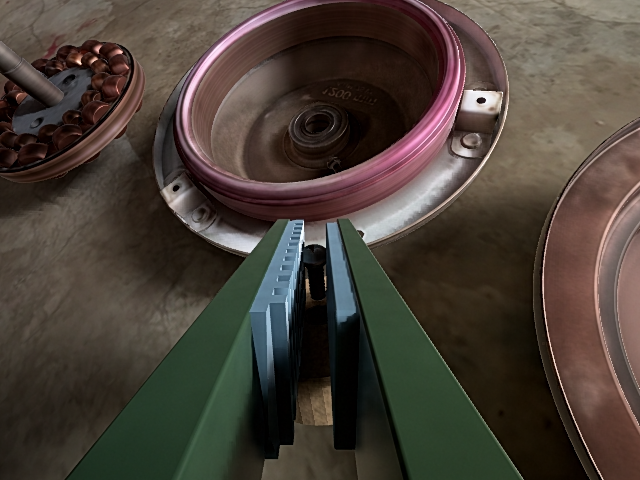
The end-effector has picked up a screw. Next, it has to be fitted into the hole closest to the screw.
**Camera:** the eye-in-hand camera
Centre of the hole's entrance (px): [319, 314]
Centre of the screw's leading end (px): [318, 296]
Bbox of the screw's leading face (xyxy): [310, 291, 326, 301]
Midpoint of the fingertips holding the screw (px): [313, 260]
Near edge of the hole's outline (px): [321, 323]
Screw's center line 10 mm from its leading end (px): [315, 267]
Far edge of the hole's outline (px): [318, 306]
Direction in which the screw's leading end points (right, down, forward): [0.09, 0.90, 0.44]
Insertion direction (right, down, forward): [0.12, 0.92, 0.36]
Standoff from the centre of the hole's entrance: 2.8 mm
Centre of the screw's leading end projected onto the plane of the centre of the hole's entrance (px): [319, 304]
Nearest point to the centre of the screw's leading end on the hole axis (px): [318, 306]
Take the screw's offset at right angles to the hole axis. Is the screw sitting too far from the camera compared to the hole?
Yes
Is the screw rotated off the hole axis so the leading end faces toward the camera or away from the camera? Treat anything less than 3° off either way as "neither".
Away
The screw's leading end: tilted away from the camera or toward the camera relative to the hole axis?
Away
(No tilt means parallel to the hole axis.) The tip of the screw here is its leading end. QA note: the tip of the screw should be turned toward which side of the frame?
Right
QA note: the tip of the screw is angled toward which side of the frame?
Left
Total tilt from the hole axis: 5°
